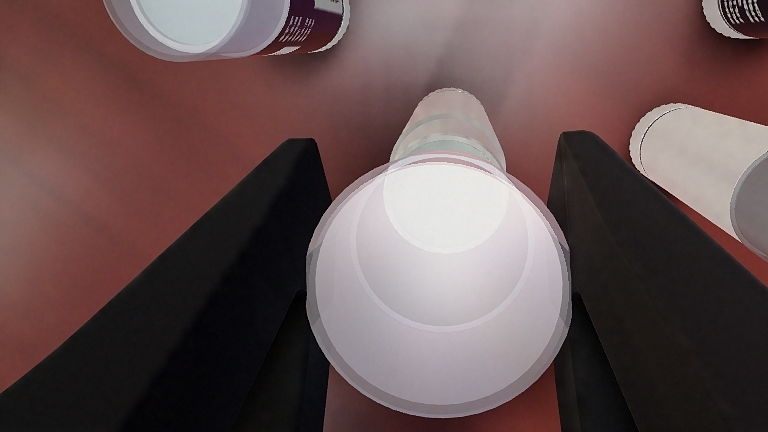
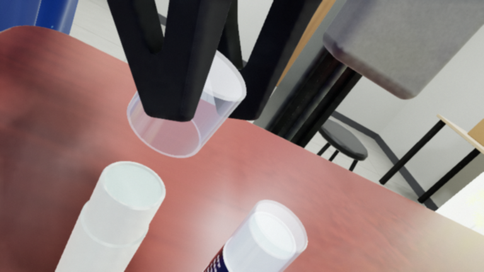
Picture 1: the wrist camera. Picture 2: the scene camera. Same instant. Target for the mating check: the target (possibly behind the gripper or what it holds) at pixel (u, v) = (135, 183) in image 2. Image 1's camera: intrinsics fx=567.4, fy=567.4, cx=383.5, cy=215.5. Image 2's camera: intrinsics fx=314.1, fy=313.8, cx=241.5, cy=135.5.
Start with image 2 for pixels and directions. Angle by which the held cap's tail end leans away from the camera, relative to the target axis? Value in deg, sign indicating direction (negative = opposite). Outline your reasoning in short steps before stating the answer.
Leading end at (166, 125)
10 mm back along its center line: (182, 103)
If it were straight, that would be at (180, 99)
The difference has a component of 1.7 px towards the camera
At about 1.5 px/mm, that's 1.7 / 1.5 = 1.1 mm
Its tail end leans asin(1.1 / 10) = 6° that way, so its leading end points away from the camera
Answer: -6
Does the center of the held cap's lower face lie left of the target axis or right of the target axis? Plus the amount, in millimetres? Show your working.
Leading end at (166, 125), target at (135, 183)
Gap along the axis ≈ 26.3 mm
Pushed straight on, it lands at (136, 184)
Its miss has a component of 1.2 px right
Scale that way ≈ 3.0 px/mm
Offset = 1.2 / 3.0 = 0.4 mm
Answer: right, 0.4 mm
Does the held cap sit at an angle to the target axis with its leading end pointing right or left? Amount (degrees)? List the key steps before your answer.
Leading end at (166, 125)
10 mm back along its center line: (182, 103)
If it were straight, that would be at (180, 99)
The difference has a component of 4.0 px right
At about 3.51 px/mm, that's 4.0 / 3.51 = 1.1 mm
Its tail end leans asin(1.1 / 10) = 6° that way, so its leading end points left
Answer: left, 6°
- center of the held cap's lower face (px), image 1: (440, 243)
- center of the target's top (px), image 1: (445, 195)
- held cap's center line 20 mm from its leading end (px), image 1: (436, 279)
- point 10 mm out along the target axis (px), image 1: (444, 211)
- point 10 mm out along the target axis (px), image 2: (145, 162)
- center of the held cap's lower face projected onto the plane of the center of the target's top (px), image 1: (444, 193)
